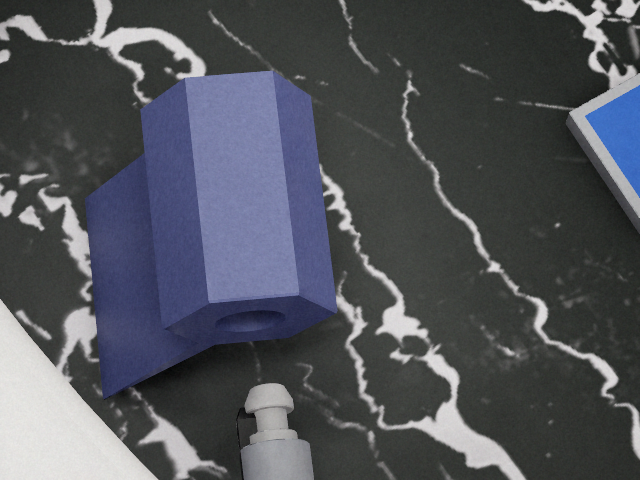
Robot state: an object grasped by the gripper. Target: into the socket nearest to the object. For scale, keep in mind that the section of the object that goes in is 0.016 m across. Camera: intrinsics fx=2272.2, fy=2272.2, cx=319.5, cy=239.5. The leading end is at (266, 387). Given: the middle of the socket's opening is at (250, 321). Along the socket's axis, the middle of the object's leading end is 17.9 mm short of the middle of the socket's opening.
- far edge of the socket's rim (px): (251, 330)
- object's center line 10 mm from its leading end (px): (272, 430)
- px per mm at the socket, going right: 4.3
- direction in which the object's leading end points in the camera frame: [-0.12, -0.94, 0.32]
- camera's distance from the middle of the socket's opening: 52.6 cm
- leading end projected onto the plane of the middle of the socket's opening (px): (258, 312)

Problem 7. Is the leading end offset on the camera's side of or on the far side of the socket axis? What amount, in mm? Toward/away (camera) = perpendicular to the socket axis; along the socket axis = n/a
6.6 mm to the camera's side

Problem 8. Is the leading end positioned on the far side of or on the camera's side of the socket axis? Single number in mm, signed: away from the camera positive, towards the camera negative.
-6.6
